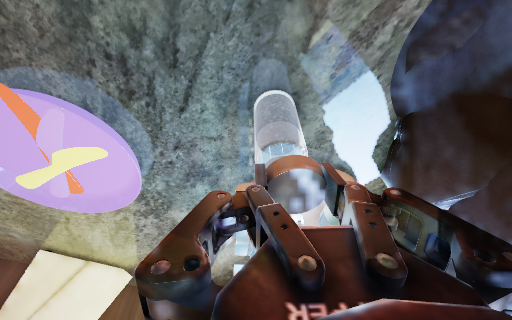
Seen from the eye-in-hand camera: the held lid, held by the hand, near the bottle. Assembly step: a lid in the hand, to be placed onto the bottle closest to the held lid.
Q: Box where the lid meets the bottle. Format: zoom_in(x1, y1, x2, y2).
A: zoom_in(230, 120, 350, 240)
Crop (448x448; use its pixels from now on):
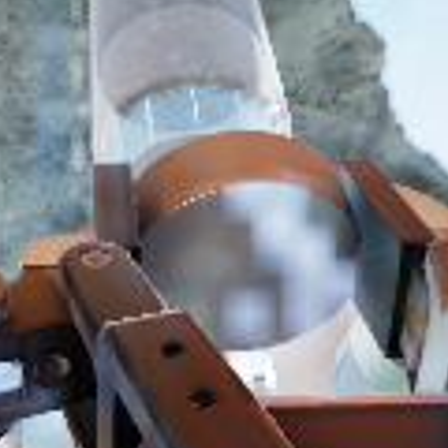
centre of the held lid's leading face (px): (232, 217)
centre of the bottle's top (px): (198, 193)
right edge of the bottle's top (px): (289, 180)
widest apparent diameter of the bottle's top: 182 px
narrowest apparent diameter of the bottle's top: 122 px
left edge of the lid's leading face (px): (122, 235)
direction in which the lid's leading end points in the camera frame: [-0.02, -0.61, 0.79]
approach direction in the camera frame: [-0.02, -0.70, 0.71]
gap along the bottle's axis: 9.2 mm
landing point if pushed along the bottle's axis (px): (226, 182)
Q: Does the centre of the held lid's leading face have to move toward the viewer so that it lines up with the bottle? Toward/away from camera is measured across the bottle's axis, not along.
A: no
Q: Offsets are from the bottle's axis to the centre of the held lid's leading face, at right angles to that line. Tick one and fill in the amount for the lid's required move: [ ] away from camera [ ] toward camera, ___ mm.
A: Away from camera, 2.0 mm
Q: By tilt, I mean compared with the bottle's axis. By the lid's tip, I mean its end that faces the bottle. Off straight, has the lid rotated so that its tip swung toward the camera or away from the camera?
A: Away from the camera
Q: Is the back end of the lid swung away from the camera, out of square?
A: No
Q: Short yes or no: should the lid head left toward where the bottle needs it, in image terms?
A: Yes
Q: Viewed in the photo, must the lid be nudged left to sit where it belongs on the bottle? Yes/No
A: Yes
